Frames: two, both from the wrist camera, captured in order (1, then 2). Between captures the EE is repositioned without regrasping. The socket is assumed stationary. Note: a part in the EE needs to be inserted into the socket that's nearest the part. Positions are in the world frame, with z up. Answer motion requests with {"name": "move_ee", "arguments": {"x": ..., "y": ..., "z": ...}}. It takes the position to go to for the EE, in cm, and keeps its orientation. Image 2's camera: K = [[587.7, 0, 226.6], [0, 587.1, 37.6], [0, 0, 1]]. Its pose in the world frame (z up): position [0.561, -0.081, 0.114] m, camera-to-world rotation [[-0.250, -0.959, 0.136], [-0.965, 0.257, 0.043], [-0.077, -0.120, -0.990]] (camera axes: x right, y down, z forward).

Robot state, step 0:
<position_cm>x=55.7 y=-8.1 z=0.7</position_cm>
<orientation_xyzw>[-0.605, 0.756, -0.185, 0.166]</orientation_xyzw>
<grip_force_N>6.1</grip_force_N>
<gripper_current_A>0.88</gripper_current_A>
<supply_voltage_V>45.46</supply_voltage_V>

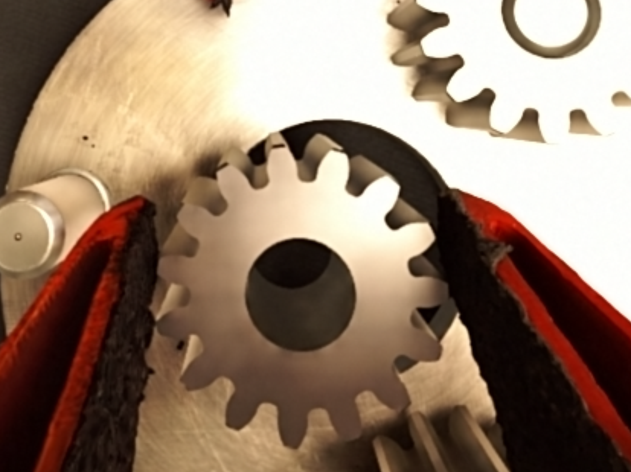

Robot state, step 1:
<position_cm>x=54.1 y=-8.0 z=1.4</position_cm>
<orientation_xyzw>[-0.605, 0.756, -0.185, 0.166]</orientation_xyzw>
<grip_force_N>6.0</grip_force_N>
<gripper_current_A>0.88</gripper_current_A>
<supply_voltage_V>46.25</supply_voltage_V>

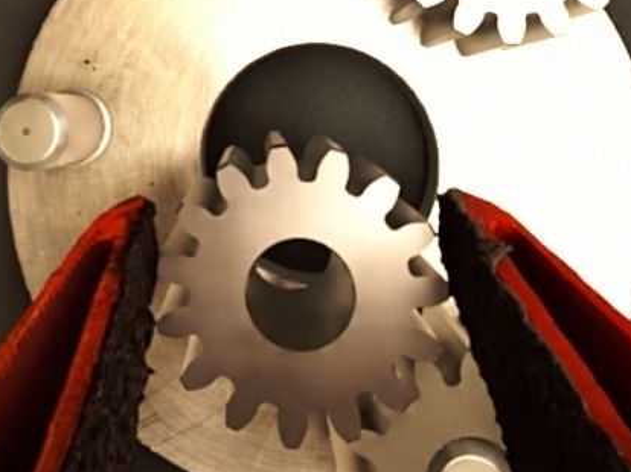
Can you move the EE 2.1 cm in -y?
{"name": "move_ee", "arguments": {"x": 54.1, "y": -10.1, "z": 1.4}}

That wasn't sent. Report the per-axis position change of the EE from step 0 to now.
x=-1.6 y=0.1 z=0.7
